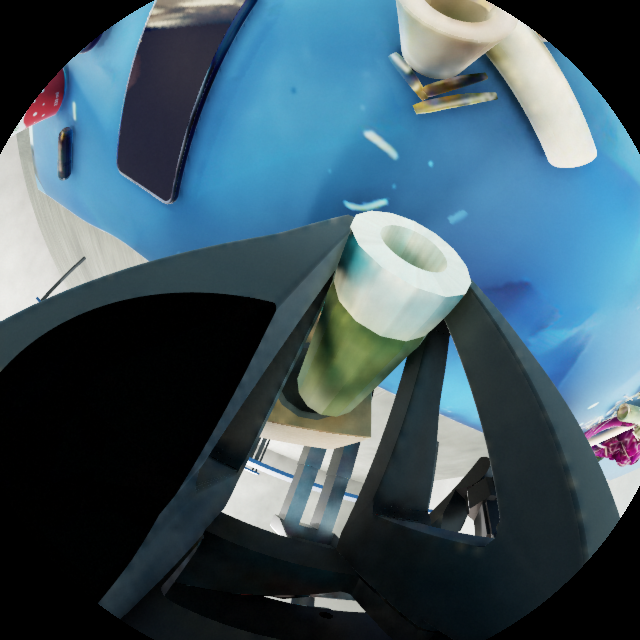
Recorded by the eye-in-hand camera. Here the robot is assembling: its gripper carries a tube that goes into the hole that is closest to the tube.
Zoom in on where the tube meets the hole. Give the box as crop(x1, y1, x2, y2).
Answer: crop(190, 160, 510, 480)
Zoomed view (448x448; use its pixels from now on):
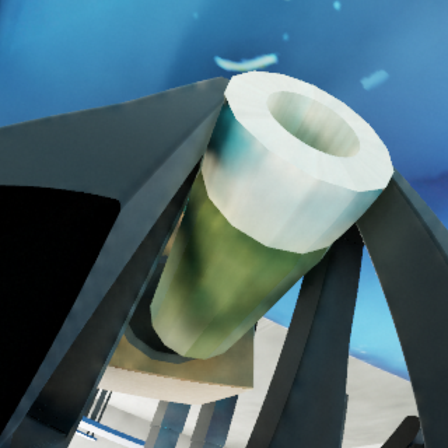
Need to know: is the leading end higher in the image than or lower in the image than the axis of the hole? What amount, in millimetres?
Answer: lower, 2.3 mm
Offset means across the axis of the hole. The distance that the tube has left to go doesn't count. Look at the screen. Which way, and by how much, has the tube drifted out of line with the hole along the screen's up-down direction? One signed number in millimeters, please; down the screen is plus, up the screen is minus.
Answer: +2.3 mm
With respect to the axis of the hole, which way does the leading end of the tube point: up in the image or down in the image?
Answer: down
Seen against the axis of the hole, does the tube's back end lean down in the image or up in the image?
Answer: up
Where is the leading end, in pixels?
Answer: (196, 314)
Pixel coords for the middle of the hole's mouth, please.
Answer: (171, 306)
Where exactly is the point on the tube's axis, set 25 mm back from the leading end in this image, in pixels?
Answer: (226, 267)
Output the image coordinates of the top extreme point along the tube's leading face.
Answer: (195, 274)
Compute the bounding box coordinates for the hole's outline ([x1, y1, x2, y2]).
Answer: [122, 262, 216, 354]
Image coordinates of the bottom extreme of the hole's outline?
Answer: (170, 354)
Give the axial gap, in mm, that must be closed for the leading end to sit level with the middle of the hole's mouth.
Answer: 2.2 mm
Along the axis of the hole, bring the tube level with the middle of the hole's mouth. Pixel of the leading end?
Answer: (193, 317)
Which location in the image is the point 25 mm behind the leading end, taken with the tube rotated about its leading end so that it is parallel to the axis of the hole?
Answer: (240, 275)
